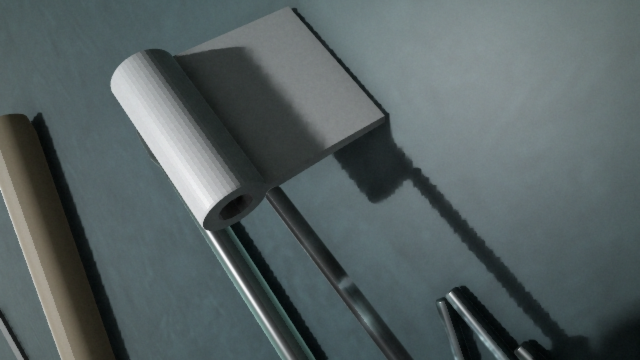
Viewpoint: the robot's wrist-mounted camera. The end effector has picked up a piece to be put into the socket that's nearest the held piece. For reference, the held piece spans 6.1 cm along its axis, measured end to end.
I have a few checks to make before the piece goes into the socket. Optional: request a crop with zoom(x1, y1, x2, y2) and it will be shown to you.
zoom(180, 90, 370, 280)
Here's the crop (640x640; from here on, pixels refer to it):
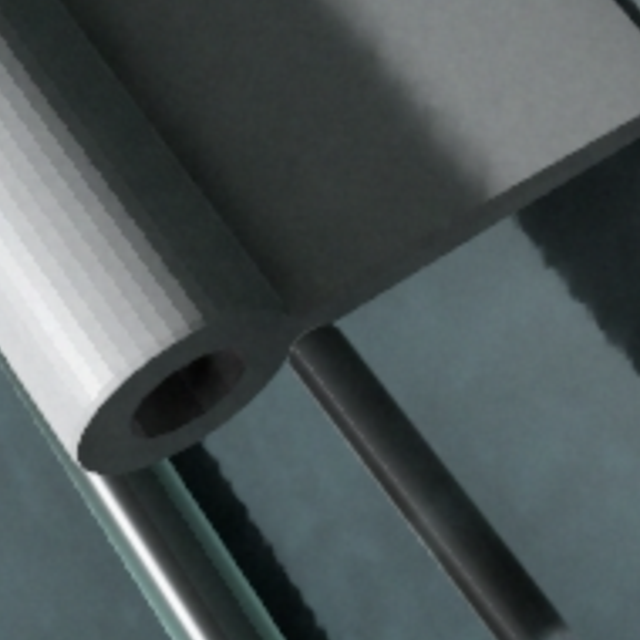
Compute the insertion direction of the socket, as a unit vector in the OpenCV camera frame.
[-0.58, -0.74, 0.33]
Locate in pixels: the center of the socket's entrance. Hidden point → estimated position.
(189, 394)
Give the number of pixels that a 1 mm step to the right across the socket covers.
14.4
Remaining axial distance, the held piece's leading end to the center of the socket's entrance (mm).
3 mm
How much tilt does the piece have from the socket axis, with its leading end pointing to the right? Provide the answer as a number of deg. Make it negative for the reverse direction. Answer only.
-1
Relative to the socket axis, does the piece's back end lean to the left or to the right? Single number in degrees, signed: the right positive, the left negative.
1
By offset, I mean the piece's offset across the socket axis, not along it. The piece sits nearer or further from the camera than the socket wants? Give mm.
Nearer, 3 mm.
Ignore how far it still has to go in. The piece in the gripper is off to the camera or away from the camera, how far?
To the camera, 3 mm.
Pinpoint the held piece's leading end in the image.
(309, 340)
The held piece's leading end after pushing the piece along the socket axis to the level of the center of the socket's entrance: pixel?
(283, 305)
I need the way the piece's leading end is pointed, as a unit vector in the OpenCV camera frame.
[-0.59, -0.73, 0.33]
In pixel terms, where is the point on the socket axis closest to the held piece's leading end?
(213, 429)
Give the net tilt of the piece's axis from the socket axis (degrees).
1
